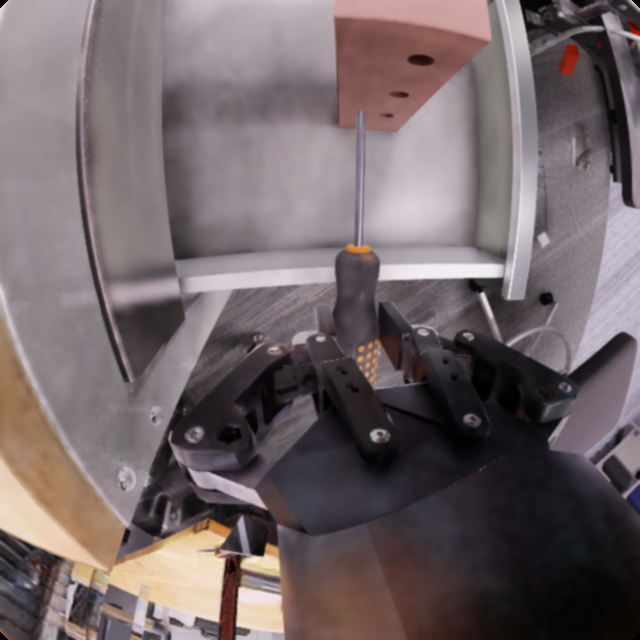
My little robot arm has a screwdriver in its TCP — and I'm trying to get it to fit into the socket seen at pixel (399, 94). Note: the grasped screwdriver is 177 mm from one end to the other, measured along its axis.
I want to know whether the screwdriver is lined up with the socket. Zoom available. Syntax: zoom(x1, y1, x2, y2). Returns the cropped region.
zoom(290, 0, 450, 160)
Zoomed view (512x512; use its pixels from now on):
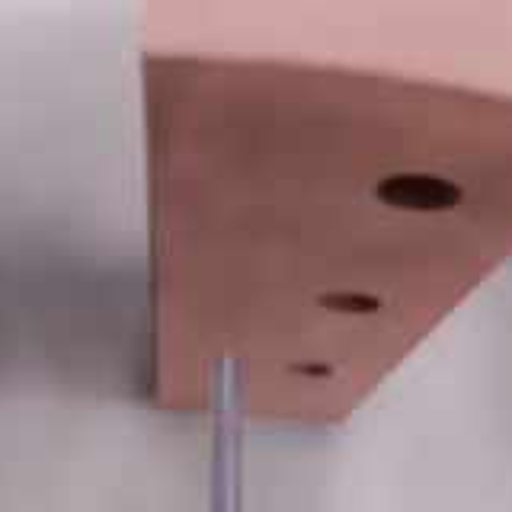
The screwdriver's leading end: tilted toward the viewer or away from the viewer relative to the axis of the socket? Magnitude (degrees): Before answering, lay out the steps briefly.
If it were straight, the screwdriver would be seen about 74° from end-on
It's seen about 75° from end-on
Its tail end leans 75 - 74 = 1° away from the viewer, so its leading end points toward the viewer
So: Toward, 1°
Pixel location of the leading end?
[227, 349]
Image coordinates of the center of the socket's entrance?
[349, 303]
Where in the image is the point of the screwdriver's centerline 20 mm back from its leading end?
[225, 472]
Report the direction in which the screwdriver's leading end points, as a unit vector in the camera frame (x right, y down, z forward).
[0.01, -0.91, -0.41]
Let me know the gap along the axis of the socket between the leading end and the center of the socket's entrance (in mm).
7.6 mm
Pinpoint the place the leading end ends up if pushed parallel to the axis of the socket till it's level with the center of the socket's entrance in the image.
[228, 305]
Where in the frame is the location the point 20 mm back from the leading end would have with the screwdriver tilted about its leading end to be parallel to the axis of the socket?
[224, 472]
